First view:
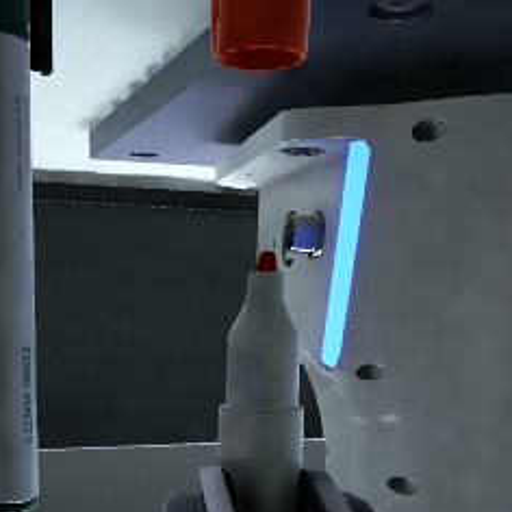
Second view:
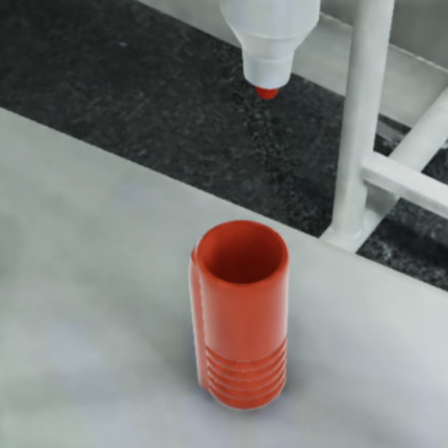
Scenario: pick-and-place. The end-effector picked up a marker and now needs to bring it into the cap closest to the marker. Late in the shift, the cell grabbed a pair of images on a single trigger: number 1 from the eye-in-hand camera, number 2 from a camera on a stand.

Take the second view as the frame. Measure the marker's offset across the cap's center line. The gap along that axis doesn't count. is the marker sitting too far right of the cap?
yes
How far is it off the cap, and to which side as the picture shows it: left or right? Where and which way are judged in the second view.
3.7 mm to the right
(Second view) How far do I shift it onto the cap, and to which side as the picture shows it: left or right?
3.7 mm to the left
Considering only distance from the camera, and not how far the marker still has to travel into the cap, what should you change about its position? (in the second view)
Move it closer to the camera
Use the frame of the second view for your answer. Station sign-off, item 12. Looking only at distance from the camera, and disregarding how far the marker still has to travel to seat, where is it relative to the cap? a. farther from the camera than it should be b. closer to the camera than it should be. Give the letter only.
a
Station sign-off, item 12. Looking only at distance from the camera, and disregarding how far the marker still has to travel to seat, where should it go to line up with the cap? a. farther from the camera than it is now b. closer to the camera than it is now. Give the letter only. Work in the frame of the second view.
b
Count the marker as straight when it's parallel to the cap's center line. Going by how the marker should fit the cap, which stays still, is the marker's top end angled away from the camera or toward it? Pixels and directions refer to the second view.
The top end is angled 4 degrees away from the camera.
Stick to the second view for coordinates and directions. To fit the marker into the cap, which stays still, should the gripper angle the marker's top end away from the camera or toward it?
Angle the top end 4 degrees toward the camera.
